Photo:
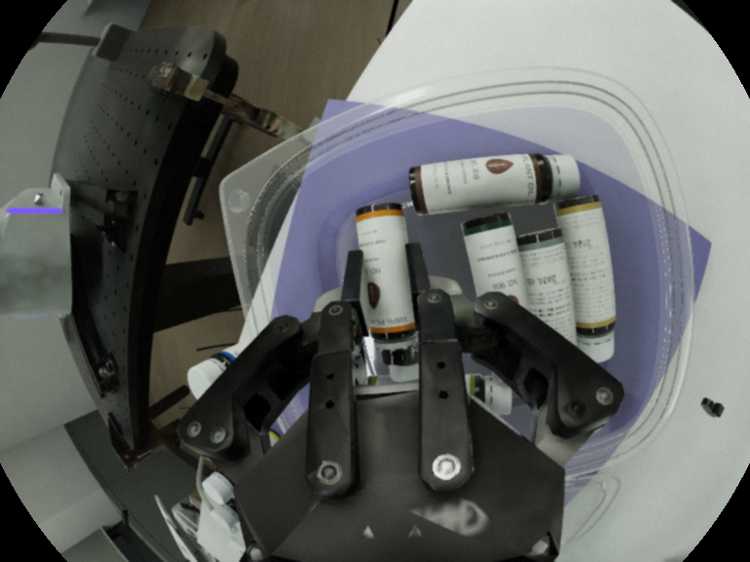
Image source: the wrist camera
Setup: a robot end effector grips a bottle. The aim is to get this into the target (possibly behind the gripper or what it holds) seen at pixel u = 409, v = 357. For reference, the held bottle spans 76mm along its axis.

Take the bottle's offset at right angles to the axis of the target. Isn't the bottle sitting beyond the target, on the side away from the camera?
No
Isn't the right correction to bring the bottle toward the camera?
No
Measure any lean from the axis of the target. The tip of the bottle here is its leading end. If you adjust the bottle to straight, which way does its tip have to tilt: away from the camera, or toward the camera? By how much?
Away from the camera, 5 degrees
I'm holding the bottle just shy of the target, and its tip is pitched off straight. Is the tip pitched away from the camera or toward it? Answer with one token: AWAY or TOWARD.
TOWARD
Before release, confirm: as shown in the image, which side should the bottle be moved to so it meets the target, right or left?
Right
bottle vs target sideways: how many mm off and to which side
5.8 mm, left
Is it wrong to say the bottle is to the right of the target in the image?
Yes
